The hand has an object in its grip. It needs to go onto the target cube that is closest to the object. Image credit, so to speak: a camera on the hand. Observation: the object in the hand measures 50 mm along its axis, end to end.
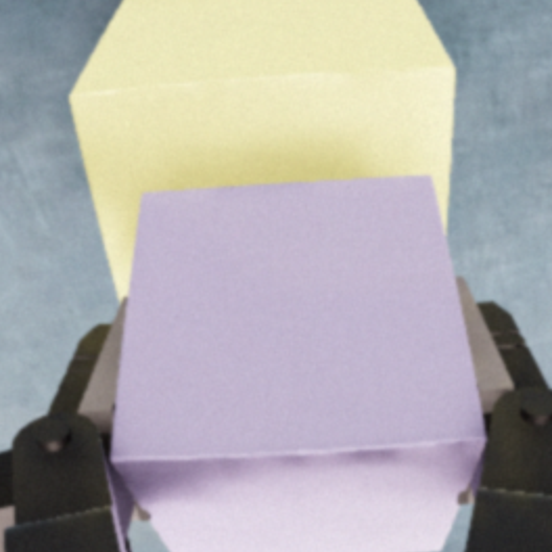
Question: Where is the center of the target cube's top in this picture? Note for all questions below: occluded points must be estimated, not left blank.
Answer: (274, 238)
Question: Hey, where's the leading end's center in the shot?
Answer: (293, 272)
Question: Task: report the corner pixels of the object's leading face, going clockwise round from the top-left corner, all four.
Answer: (141, 190), (432, 172), (411, 335), (187, 348)
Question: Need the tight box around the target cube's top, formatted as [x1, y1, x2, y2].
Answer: [65, 66, 457, 369]
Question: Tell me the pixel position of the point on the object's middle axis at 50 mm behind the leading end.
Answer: (304, 519)
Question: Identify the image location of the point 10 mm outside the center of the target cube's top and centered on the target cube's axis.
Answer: (274, 270)
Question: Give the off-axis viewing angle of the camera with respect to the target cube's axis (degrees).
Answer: 36°
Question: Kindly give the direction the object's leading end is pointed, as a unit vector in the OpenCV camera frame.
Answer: [-0.04, -0.76, 0.65]
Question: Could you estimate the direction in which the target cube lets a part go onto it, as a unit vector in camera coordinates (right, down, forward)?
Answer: [-0.03, -0.60, 0.80]
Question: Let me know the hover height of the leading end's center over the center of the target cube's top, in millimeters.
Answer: 7.3 mm
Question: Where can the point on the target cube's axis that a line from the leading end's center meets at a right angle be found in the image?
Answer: (274, 261)
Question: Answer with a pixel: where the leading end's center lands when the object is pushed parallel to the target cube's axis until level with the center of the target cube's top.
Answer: (292, 250)
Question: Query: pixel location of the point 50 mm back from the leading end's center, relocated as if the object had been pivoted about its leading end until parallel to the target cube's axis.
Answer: (302, 487)
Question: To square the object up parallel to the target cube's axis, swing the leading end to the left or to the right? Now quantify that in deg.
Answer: 0°
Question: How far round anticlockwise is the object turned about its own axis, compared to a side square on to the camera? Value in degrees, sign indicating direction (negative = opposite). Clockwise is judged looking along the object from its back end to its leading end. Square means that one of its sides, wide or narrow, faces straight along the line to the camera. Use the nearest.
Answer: 1
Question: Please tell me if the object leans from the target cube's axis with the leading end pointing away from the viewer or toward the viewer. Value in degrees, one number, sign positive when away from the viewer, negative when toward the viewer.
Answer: -13
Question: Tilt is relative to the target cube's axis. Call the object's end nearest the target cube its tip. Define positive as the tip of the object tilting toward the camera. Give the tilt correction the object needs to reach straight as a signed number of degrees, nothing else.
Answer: -13
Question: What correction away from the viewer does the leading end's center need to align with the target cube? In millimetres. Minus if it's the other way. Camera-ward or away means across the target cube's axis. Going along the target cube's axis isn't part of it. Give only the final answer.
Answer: -3.0
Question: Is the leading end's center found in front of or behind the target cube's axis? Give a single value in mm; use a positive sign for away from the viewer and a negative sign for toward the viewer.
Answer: 3.0
